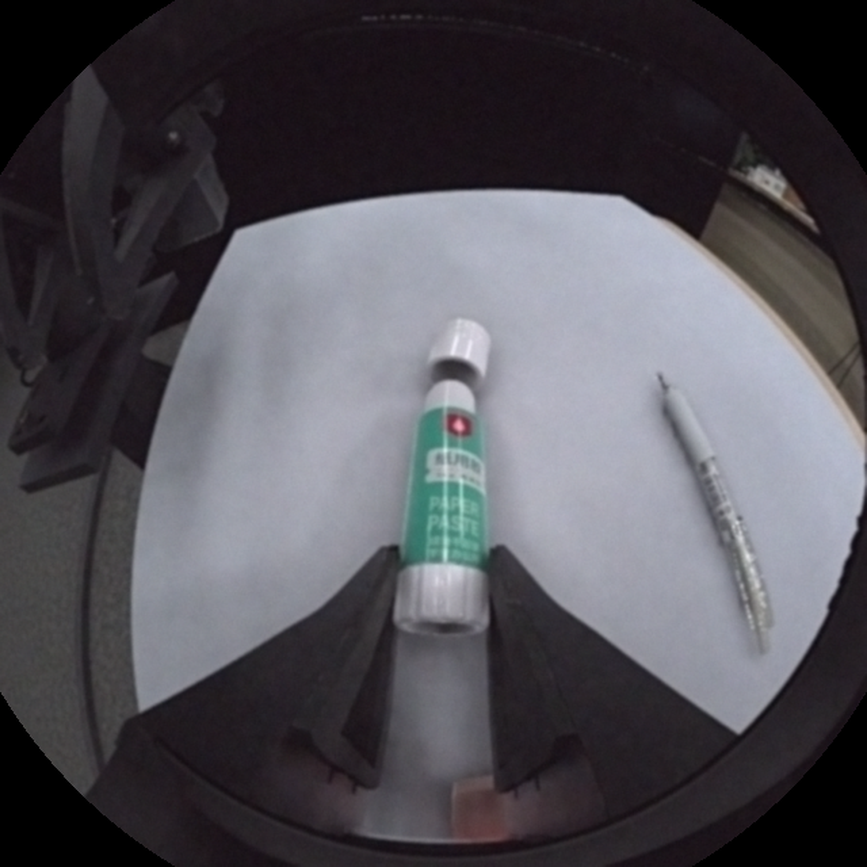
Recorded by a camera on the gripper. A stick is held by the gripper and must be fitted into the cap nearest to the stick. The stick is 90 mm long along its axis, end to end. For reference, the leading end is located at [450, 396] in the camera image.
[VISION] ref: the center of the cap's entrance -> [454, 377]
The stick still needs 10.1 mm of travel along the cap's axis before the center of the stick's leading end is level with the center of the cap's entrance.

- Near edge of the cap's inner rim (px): [458, 360]
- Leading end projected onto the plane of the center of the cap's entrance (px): [454, 379]
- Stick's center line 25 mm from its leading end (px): [448, 442]

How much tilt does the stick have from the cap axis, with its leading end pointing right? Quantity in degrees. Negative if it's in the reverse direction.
-8

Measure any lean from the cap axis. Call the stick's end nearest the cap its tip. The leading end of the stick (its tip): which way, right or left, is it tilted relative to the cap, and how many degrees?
Left, 8°
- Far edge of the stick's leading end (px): [447, 412]
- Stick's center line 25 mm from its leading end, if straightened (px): [437, 448]
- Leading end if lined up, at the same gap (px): [449, 395]
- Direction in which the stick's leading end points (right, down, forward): [0.06, -0.73, 0.68]
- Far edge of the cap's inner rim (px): [450, 392]

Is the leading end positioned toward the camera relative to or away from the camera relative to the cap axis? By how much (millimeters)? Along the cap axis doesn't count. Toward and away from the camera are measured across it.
Away, 1.0 mm

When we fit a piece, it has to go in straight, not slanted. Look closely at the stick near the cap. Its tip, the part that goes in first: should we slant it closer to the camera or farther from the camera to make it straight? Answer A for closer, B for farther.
A

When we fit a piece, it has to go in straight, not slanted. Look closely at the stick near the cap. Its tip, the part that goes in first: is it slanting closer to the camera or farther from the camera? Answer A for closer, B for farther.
B
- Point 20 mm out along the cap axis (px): [444, 413]
